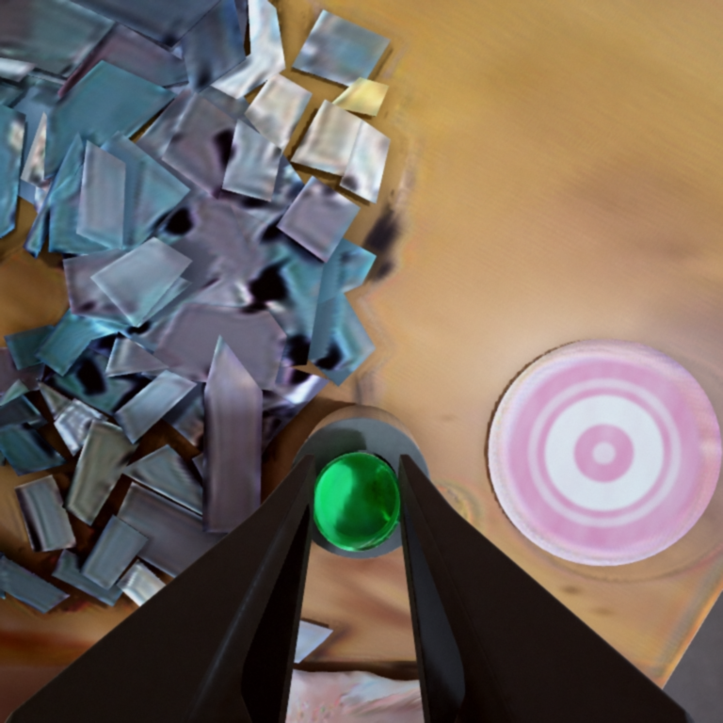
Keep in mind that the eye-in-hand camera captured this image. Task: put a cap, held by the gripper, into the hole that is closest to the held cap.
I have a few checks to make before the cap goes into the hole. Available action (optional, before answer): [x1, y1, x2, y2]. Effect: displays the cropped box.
[240, 400, 430, 590]
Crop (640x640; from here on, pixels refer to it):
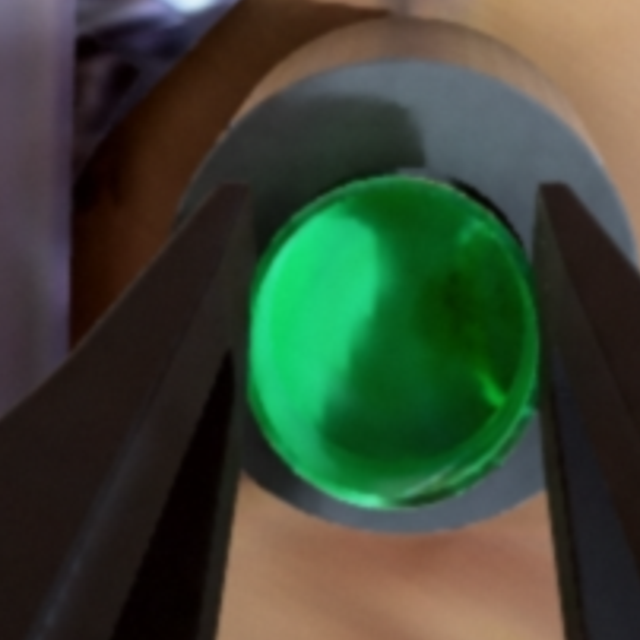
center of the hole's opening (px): [400, 299]
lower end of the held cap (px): [397, 319]
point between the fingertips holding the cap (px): [394, 229]
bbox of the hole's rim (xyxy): [267, 167, 534, 431]
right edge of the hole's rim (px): [535, 311]
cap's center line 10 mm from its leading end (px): [394, 337]
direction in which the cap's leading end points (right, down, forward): [0.02, 0.23, 0.97]
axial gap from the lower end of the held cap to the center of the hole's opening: 11 mm
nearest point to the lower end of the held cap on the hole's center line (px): [397, 342]
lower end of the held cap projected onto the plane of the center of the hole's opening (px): [400, 278]
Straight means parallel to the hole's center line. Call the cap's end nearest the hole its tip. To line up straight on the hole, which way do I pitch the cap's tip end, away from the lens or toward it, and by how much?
Toward the lens, 15°
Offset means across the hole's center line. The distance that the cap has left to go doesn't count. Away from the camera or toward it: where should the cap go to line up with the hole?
Away from it
